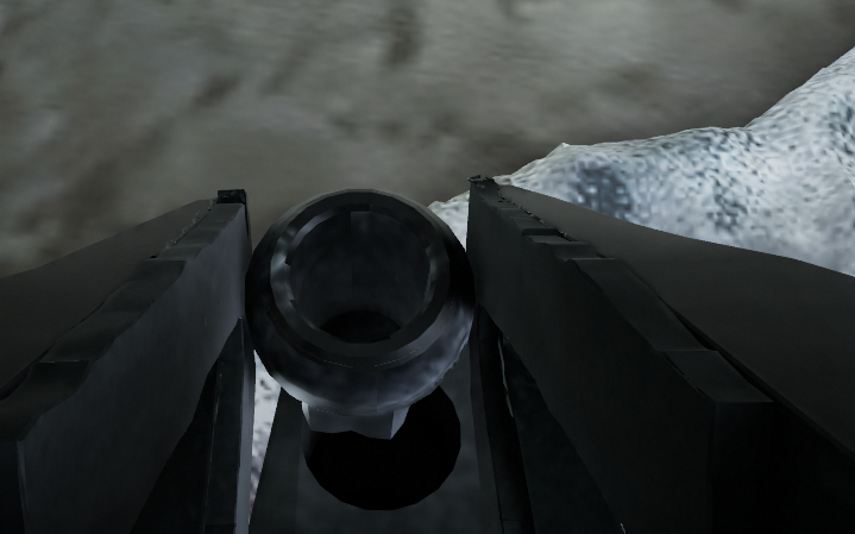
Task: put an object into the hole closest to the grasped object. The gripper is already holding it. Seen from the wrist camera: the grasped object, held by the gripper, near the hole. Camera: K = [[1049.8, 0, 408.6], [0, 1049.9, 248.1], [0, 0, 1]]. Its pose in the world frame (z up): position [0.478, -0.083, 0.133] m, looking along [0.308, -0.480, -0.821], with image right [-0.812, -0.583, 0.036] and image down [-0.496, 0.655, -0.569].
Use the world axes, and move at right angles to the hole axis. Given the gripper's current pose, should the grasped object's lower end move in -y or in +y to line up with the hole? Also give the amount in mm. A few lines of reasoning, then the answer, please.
Move right ≈ 2.6 mm, along [-0.81, -0.59, 0.00]
Move away from the camera ≈ -4.7 mm, along [0.59, -0.81, 0.00]
y: 2.6 × -0.59 + -4.7 × -0.81 = 2.3 mm
Final answer: +y, 2.3 mm
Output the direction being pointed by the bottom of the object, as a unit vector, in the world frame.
[0.11, -0.14, -0.98]
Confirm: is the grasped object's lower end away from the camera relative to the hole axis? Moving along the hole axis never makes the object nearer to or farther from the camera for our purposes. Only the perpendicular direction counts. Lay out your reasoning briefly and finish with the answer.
Bottom at [359, 370], hole at [381, 433]
Gap along the axis ≈ 6.5 mm
Pushed straight in, it lands at [359, 396]
Its miss has a component of 36.8 px away from the camera
Scale that way ≈ 7.81 px/mm
Offset = 36.8 / 7.81 = 4.7 mm
Final answer: yes
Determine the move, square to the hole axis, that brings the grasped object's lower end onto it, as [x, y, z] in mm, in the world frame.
[-4.9, 2.3, 0.0]
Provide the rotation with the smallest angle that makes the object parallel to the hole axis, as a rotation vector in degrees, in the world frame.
[8, 6, 0]
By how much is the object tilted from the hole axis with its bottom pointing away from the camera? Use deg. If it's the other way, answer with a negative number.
10
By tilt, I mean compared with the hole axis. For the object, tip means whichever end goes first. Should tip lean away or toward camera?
toward
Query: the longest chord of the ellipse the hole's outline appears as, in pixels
160 px
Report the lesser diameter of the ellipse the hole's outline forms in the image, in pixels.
146 px
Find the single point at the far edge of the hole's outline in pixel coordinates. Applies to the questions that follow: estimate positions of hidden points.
[381, 362]
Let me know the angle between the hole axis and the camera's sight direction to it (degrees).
25°
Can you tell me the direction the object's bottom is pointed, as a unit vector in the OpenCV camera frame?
[-0.05, 0.42, 0.91]
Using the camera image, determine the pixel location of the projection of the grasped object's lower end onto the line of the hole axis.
[382, 408]
